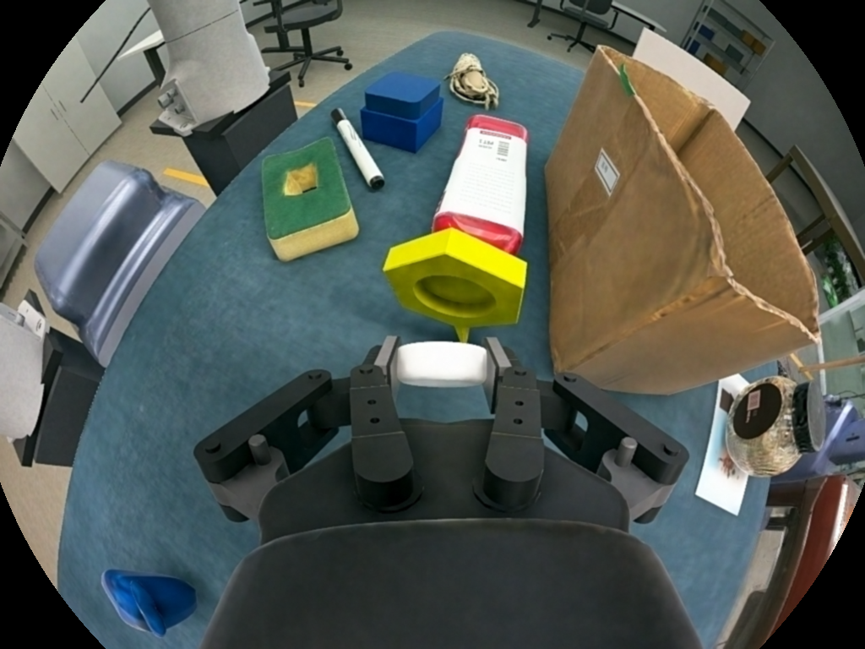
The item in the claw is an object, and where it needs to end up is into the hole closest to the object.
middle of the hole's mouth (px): (454, 298)
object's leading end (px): (442, 351)
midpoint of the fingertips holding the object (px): (441, 359)
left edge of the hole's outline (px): (413, 289)
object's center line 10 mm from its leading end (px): (441, 373)
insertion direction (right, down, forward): [0.23, -0.90, 0.37]
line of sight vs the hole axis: 63.0 degrees
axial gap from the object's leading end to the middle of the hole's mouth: 28.1 mm
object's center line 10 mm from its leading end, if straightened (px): (437, 372)
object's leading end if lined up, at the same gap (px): (442, 351)
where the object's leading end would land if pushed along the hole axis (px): (454, 298)
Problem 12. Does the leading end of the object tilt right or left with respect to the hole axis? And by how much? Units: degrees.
11.9 degrees left
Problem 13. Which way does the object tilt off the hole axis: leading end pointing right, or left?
left
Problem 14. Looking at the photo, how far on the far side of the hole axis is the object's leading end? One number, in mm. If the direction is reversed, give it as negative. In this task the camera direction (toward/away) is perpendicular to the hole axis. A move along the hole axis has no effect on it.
0.1
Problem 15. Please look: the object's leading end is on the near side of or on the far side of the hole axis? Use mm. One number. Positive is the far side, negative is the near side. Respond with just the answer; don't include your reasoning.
0.1
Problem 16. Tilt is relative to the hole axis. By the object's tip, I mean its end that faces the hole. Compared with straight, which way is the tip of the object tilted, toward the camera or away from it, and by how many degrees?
Toward the camera, 5.5°
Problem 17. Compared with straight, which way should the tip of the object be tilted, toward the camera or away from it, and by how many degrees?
Away from the camera, 5.5°
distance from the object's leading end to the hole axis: 0.1 mm
